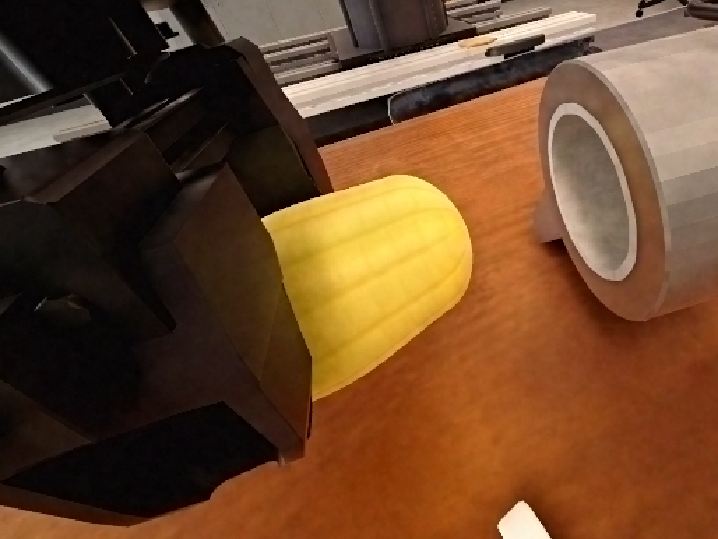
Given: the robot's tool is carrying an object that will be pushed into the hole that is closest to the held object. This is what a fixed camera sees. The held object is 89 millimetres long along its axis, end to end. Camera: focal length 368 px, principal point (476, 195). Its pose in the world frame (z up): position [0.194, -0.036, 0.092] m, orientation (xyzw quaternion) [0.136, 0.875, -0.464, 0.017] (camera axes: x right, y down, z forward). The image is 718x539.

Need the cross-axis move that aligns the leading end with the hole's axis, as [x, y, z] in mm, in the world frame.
[0.0, -0.3, -0.7]
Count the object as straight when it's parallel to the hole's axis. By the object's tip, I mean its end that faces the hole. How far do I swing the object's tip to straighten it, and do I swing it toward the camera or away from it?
2°, toward the camera
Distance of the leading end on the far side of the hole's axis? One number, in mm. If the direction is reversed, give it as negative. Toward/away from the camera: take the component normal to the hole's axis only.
-0.7
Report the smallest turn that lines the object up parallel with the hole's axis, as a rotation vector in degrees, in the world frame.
[0, -7, -8]
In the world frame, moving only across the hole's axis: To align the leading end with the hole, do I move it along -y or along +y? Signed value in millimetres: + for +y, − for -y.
-0.3
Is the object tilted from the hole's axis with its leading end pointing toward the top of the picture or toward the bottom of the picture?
Up
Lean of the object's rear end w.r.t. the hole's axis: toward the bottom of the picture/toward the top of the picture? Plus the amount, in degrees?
Down, 10°
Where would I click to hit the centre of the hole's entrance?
(583, 192)
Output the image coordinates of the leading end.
(464, 223)
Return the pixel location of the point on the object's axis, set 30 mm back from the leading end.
(323, 289)
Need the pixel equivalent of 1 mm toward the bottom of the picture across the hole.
4.7
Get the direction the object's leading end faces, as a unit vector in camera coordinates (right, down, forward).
[0.90, -0.42, 0.14]
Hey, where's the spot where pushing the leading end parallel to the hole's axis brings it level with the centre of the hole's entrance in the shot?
(583, 190)
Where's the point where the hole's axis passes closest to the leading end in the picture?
(464, 224)
